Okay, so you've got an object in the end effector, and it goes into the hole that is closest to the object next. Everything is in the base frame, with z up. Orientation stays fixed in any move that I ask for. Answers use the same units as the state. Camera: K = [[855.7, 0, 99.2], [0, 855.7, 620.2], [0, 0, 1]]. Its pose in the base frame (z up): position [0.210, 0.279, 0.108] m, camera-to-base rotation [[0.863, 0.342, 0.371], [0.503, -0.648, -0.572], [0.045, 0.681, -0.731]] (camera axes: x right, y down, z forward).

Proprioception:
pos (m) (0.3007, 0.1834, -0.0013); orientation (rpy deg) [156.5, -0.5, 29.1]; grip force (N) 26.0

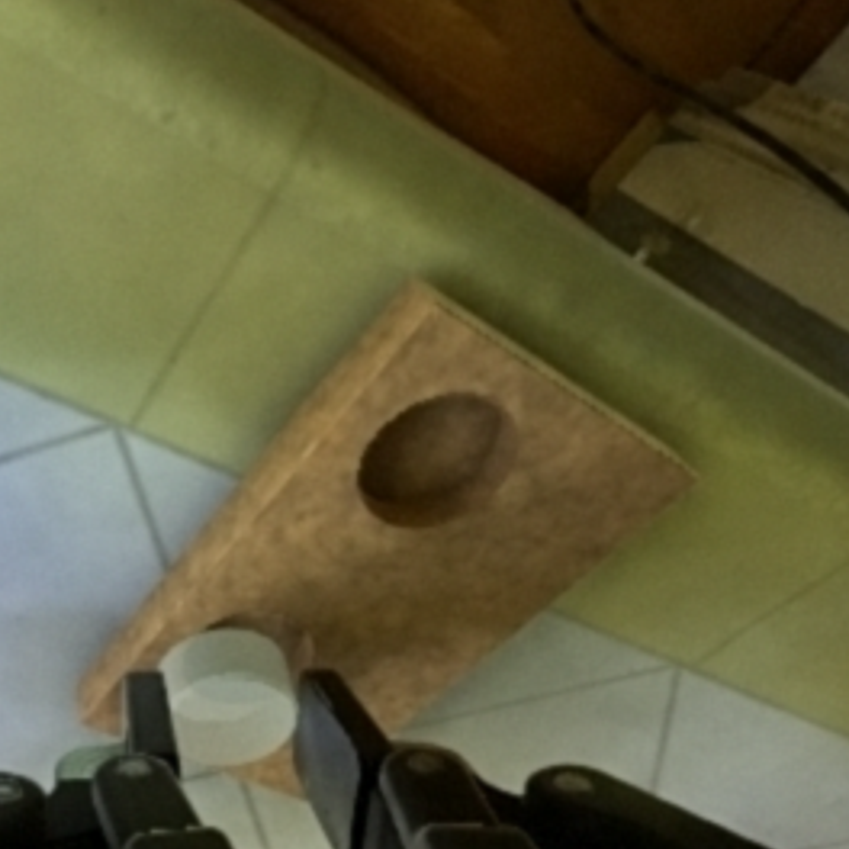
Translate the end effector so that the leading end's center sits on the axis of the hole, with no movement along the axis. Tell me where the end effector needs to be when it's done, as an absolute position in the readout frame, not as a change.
(0.3071, 0.1855, -0.0013)
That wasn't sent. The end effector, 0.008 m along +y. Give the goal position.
(0.3007, 0.1914, -0.0013)
